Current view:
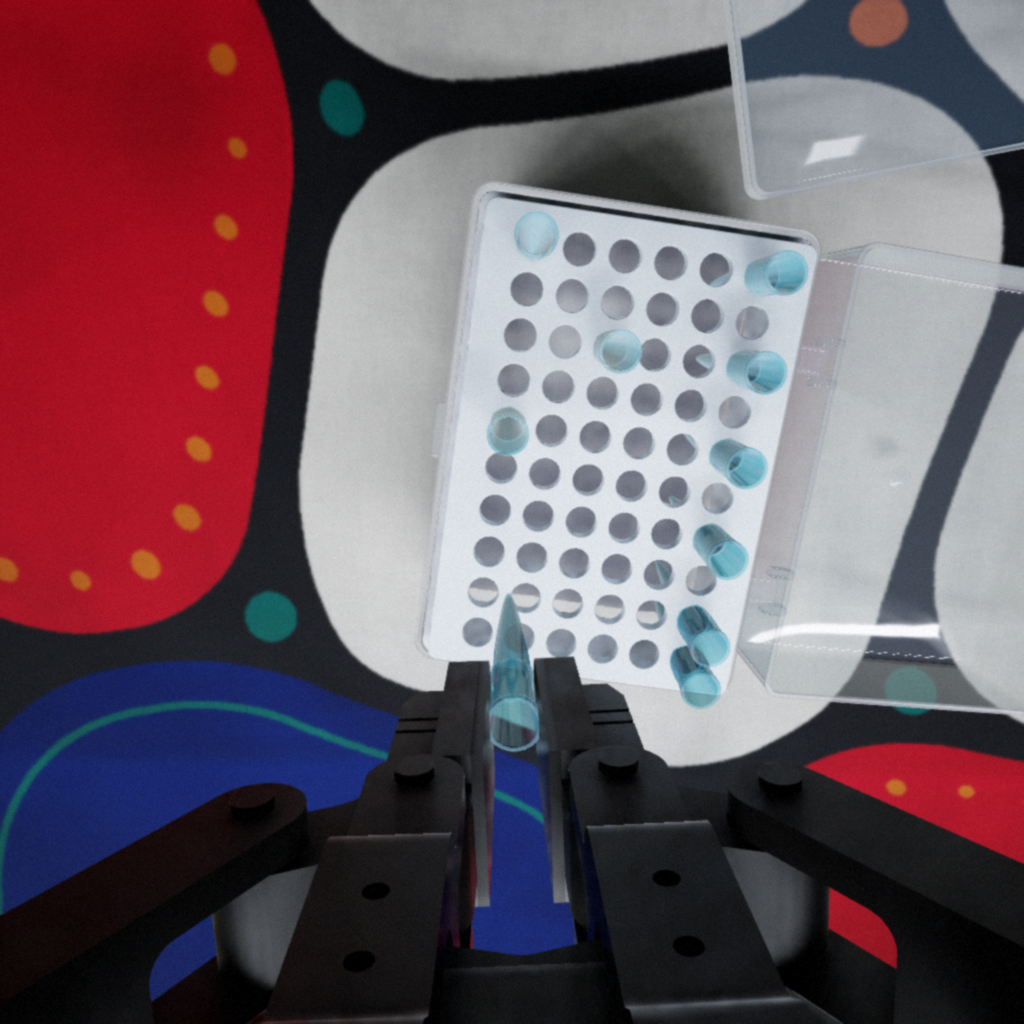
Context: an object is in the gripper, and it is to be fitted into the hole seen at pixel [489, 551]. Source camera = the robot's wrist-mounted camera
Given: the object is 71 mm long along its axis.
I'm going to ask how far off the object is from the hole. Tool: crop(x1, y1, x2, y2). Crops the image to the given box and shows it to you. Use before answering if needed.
crop(440, 520, 590, 670)
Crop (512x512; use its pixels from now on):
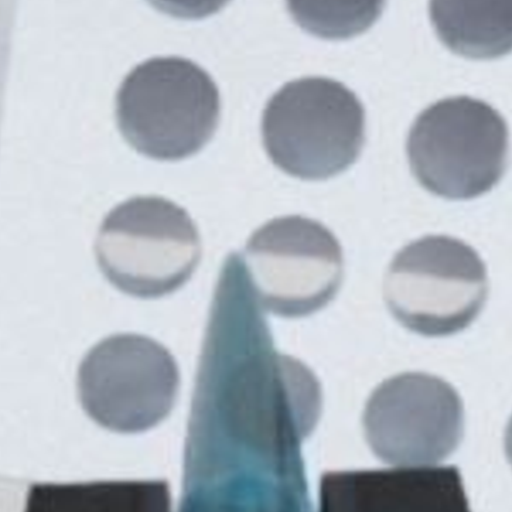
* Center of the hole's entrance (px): (168,107)
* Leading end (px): (234,260)
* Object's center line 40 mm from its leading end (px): (243,463)
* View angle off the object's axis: 16.5°
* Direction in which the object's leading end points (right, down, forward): [-0.02, -0.19, 0.98]
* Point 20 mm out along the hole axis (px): (164,188)
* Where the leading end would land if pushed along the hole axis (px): (232,207)
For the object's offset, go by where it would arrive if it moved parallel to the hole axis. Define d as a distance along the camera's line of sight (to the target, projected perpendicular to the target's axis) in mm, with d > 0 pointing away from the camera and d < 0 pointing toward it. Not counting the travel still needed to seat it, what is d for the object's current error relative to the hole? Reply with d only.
7
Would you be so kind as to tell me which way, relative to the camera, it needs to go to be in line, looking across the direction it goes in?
Toward the camera
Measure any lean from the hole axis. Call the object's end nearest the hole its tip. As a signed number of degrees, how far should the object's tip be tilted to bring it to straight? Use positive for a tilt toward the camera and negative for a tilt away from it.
+1.6°
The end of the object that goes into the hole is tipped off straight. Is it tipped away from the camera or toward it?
away
